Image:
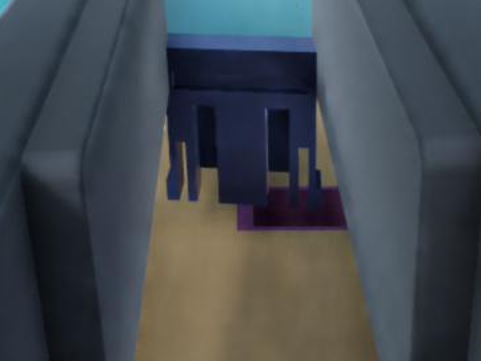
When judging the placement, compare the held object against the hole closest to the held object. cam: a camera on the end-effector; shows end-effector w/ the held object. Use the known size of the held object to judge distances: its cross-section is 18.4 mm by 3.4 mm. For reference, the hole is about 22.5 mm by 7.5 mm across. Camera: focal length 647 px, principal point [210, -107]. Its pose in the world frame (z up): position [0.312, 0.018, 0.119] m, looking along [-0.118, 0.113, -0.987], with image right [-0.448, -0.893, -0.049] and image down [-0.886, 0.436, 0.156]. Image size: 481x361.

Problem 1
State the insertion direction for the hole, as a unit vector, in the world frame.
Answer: [-0.91, 0.42, 0.00]
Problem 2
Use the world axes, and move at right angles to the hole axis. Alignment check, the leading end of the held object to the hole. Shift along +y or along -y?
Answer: -y
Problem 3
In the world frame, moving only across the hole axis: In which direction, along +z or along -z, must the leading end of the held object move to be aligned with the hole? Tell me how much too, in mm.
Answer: -z, 4 mm
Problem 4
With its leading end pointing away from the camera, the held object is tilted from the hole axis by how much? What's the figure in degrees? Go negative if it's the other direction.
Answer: 7
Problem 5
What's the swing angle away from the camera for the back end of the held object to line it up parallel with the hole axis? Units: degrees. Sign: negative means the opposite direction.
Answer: 7
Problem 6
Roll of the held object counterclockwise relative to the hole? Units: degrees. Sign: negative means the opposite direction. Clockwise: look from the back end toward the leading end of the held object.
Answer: -6
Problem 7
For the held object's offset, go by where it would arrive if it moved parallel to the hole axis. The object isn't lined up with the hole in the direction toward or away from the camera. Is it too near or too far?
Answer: Too near
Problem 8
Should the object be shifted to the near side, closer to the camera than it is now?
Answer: No
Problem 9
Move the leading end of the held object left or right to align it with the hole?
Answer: right
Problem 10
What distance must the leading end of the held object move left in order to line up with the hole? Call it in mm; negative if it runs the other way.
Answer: -12
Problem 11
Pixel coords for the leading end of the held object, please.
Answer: [244, 194]
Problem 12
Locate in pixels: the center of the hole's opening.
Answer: [341, 206]
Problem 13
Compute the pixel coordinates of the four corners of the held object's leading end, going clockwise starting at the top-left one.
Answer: [172, 180], [320, 189], [321, 209], [167, 199]
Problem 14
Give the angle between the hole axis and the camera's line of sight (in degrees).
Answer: 56°
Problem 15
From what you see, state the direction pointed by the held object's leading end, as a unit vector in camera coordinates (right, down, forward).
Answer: [0.04, 0.96, 0.27]
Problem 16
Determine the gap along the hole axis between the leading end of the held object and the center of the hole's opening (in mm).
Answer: 4 mm
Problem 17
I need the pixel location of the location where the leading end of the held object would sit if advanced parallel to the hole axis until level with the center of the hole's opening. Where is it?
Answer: [245, 225]
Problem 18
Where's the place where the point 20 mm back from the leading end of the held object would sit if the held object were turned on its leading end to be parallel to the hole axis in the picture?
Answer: [239, 38]
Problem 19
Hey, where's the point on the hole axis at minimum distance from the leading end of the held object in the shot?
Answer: [341, 177]
